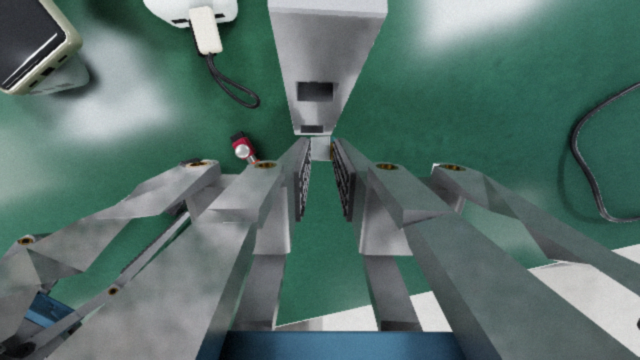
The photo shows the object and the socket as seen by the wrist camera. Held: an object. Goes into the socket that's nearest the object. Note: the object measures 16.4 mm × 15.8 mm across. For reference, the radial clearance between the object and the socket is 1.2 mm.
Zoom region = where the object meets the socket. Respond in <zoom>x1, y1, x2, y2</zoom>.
<zoom>290, 80, 390, 180</zoom>
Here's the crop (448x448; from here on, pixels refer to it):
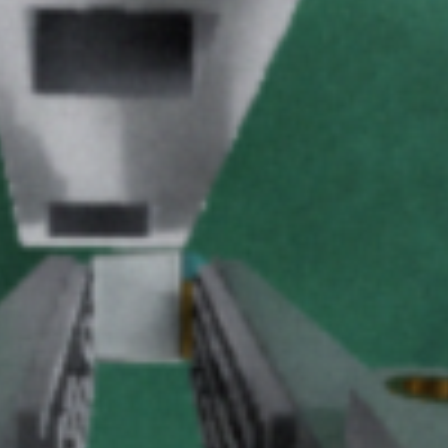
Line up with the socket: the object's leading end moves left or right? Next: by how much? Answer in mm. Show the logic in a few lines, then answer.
Leading end at (150, 255), socket at (100, 221)
Gap along the axis ≈ 7.4 mm
Pushed straight in, it lands at (149, 211)
Its miss has a component of 49.3 px right
Scale that way ≈ 5.96 px/mm
Offset = 49.3 / 5.96 = 8.3 mm
Answer: left, 8.3 mm
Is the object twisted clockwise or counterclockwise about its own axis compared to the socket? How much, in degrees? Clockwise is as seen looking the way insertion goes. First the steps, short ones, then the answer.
Across its leading end, its midline runs from (103, 258) to (199, 253)
Matched to the socket, that would run from (101, 257) to (199, 254)
So it's rolled about 20° counterclockwise
Answer: counterclockwise, 20 degrees
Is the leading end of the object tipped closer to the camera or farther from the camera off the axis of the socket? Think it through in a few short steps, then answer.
If it were straight, the object would be seen about 74° from end-on
It's seen about 85° from end-on
Its back end leans 85 - 74 = 11° farther from the camera, so its leading end points closer to the camera
Answer: closer
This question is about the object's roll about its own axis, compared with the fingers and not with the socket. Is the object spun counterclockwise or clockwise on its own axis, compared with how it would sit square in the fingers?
counterclockwise
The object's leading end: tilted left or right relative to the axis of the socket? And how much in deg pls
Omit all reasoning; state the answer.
left, 1 degree
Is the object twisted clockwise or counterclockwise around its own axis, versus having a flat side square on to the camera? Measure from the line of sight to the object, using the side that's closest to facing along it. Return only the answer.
counterclockwise
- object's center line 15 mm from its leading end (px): (153, 347)
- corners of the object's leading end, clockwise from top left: (88, 254), (189, 248), (208, 257), (116, 262)
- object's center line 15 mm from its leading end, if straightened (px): (152, 346)
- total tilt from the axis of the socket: 10 degrees
